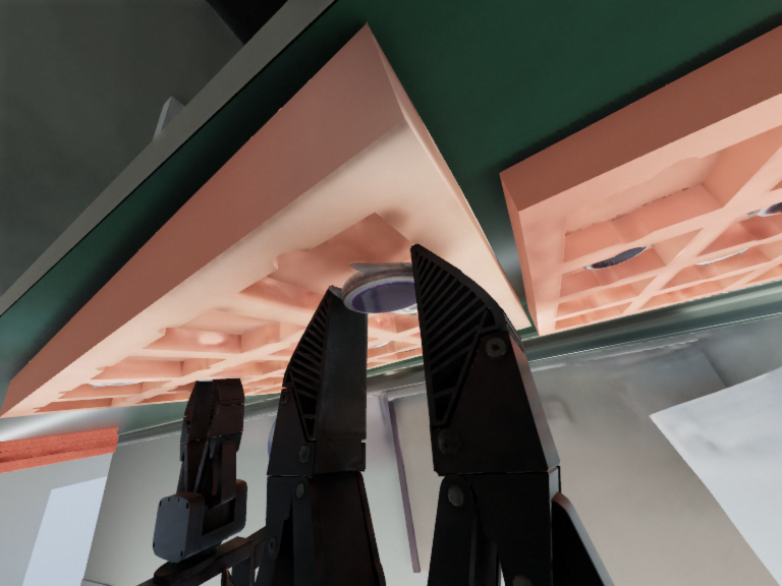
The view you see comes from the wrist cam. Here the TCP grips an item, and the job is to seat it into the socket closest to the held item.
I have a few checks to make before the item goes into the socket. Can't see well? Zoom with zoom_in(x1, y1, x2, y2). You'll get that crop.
zoom_in(150, 0, 630, 480)
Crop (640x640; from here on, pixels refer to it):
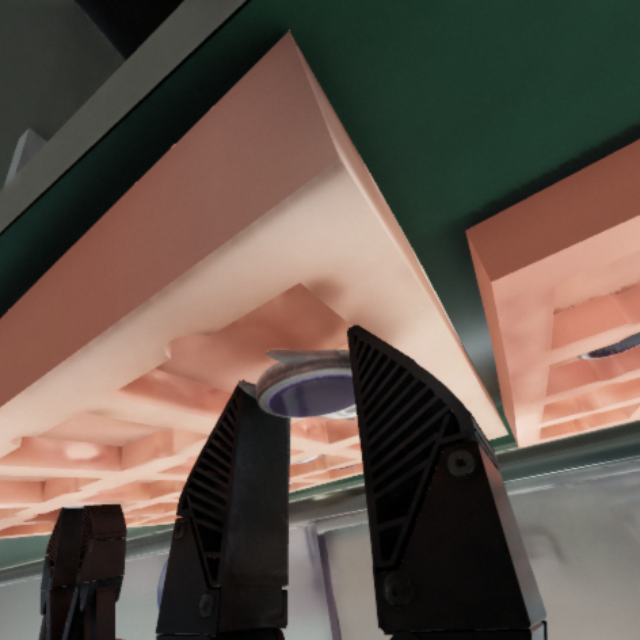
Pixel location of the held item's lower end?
(314, 372)
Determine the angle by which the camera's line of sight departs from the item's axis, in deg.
64
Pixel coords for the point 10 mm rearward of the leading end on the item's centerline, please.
(319, 398)
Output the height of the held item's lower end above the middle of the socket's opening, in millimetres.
2.6
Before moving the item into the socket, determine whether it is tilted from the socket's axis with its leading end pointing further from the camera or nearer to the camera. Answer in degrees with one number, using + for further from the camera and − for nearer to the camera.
0
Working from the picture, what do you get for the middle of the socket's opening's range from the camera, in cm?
12.2 cm
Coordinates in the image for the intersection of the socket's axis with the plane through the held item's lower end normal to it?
(260, 383)
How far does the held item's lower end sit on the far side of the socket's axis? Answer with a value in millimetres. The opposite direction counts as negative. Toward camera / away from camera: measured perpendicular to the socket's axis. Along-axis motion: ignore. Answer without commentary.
-2.7
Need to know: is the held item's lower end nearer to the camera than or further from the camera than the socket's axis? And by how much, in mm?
2.7 mm nearer
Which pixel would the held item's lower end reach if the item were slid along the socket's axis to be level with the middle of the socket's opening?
(313, 366)
